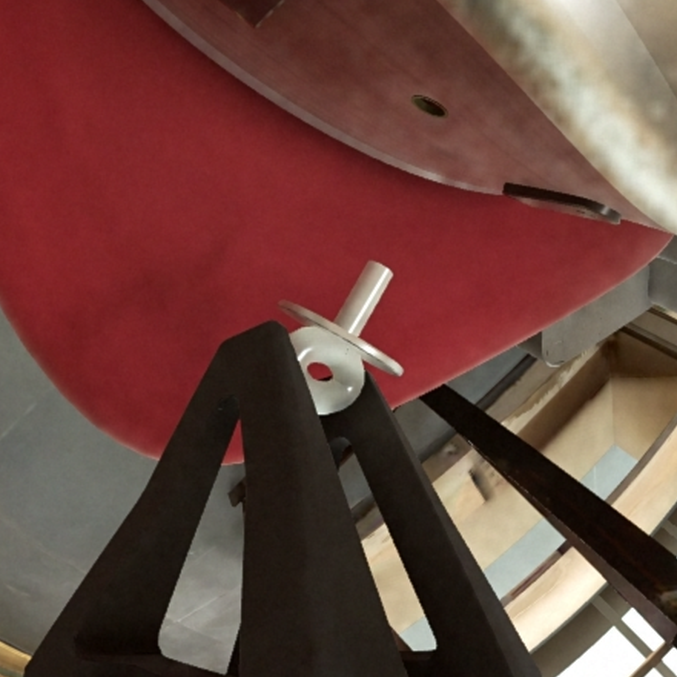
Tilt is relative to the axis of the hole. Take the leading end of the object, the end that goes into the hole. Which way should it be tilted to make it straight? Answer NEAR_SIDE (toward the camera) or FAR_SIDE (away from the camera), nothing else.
NEAR_SIDE
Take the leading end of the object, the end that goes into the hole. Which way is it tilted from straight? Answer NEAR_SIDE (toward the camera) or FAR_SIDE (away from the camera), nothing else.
FAR_SIDE
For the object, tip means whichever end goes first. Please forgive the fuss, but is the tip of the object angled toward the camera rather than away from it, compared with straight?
No
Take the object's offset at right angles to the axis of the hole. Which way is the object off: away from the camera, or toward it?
away
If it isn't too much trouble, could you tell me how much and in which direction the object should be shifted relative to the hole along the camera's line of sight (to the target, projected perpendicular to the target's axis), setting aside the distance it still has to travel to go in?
3 mm toward the camera
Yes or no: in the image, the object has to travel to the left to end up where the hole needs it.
Yes
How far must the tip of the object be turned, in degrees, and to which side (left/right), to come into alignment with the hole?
3 degrees, left
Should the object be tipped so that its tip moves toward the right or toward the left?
Its tip should move toward the left.
